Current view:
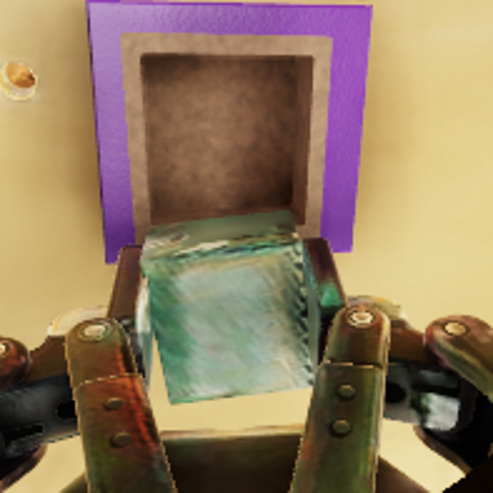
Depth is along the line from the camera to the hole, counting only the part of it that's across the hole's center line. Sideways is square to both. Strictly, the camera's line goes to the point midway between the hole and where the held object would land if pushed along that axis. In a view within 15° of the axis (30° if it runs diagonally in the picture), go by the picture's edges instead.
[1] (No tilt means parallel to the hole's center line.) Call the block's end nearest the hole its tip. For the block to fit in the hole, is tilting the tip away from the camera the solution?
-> No

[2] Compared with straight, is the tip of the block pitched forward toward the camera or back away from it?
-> The tip is pitched back away from the camera.

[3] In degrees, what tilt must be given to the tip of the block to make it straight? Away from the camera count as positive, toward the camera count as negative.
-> -4°

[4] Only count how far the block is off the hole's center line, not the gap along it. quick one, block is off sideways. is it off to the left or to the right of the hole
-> to the left

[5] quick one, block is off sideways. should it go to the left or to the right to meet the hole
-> to the right

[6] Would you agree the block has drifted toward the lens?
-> No

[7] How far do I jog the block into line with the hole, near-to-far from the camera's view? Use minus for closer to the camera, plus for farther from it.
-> -34.0 mm

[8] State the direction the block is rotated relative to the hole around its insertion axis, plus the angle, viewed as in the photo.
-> counterclockwise, 8°

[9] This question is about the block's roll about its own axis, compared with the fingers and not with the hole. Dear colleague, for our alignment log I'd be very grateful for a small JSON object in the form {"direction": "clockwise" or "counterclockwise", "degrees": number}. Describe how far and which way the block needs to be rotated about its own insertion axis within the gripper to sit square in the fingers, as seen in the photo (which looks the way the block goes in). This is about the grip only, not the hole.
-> {"direction": "clockwise", "degrees": 6}

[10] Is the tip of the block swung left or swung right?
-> It's swung right.

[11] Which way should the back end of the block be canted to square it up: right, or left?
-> It should be canted right.
